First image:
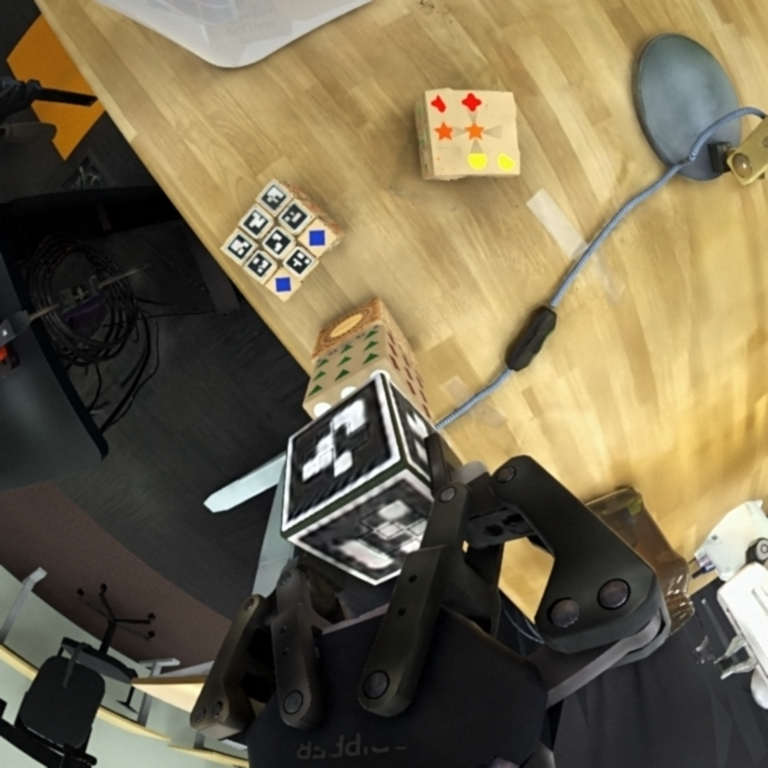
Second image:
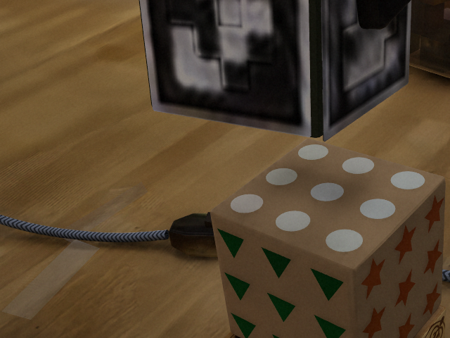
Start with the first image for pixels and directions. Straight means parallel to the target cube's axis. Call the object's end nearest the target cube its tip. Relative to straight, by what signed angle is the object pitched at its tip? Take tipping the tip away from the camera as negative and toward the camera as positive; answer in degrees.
+5°

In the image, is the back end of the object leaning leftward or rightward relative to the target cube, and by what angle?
Rightward, 5°

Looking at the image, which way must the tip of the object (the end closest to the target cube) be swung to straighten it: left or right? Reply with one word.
right

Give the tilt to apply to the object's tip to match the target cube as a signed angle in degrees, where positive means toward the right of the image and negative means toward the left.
+5°

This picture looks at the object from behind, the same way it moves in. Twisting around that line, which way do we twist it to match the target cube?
Clockwise.

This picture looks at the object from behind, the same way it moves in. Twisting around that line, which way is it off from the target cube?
Counterclockwise.

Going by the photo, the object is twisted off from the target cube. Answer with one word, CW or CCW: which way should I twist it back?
CW

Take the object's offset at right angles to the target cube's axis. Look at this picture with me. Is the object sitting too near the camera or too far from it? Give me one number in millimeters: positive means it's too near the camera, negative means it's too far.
+12 mm

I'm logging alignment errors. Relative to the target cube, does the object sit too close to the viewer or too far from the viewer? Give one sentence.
It sits too close to the viewer.

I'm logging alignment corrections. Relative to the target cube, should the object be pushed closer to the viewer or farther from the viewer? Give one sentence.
It should be pushed farther from the viewer.
